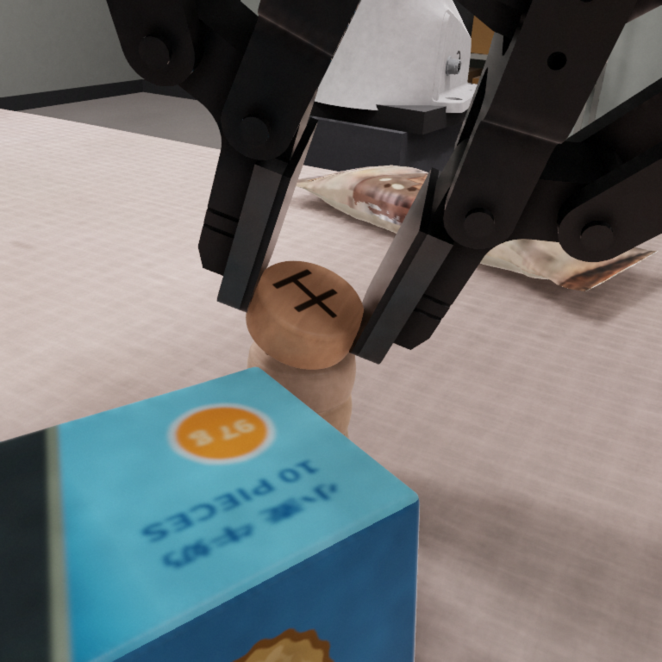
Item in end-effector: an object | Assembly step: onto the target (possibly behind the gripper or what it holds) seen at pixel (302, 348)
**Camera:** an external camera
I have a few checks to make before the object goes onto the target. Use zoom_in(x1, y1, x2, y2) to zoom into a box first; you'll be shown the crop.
zoom_in(160, 220, 370, 430)
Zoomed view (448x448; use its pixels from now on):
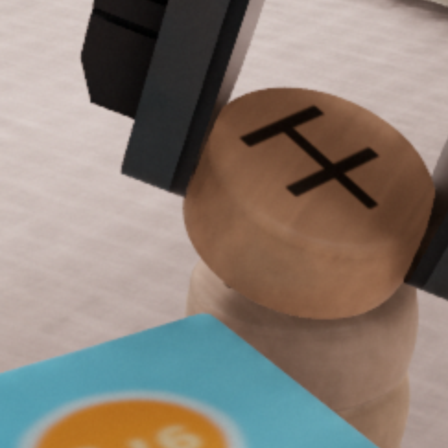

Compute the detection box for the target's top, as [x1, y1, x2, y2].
[191, 224, 416, 330]

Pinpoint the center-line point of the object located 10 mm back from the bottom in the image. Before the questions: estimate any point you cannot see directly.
[323, 167]

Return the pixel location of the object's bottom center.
[294, 235]

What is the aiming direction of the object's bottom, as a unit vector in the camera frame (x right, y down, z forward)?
[-0.33, 0.69, 0.65]

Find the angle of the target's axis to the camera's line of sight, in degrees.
61.9°

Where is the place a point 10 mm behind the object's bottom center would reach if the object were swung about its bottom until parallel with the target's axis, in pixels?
[297, 147]

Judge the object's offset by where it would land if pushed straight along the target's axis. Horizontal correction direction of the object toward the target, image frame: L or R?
R

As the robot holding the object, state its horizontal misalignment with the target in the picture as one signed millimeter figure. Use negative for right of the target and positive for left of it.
+1.2 mm

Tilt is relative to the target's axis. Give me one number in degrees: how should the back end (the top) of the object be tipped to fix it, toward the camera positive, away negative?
-16.8°

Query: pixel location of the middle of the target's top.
[303, 274]

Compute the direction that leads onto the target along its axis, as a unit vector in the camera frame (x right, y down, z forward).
[-0.06, 0.89, 0.45]

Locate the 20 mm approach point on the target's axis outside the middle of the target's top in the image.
[311, 101]

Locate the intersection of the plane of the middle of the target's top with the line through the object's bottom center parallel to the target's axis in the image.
[292, 282]

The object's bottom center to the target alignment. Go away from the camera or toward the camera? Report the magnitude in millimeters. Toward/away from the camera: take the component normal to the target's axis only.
away, 2.0 mm

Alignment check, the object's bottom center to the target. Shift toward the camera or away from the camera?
away
